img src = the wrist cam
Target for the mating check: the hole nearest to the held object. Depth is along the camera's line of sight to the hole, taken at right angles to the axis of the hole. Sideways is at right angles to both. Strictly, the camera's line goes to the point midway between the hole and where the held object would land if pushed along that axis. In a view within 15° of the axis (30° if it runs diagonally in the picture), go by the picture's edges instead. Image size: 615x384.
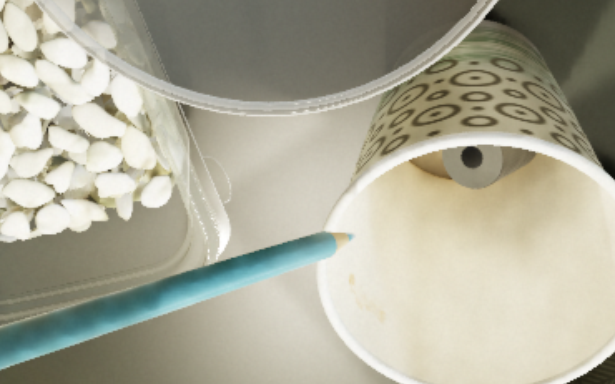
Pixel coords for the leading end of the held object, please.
(353, 235)
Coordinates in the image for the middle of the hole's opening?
(471, 157)
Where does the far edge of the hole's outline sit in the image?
(462, 162)
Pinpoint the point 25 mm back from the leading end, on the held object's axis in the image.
(302, 252)
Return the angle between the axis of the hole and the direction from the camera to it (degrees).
27°
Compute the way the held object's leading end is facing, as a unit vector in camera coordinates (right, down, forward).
[0.59, -0.12, 0.80]
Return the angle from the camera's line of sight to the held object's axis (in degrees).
32°
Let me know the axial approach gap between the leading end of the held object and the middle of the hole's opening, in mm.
78.4 mm
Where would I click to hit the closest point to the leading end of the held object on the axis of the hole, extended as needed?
(347, 218)
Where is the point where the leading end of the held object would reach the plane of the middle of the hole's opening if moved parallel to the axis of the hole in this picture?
(477, 171)
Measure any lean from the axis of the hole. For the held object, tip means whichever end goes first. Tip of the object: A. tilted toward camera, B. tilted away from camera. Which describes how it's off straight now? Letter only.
B
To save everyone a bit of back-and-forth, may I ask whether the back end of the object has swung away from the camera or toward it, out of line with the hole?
Toward
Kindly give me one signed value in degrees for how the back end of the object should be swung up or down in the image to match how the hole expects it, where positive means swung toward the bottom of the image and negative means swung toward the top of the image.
+5°
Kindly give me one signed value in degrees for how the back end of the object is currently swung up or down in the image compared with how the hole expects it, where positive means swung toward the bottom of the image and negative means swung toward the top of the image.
-5°
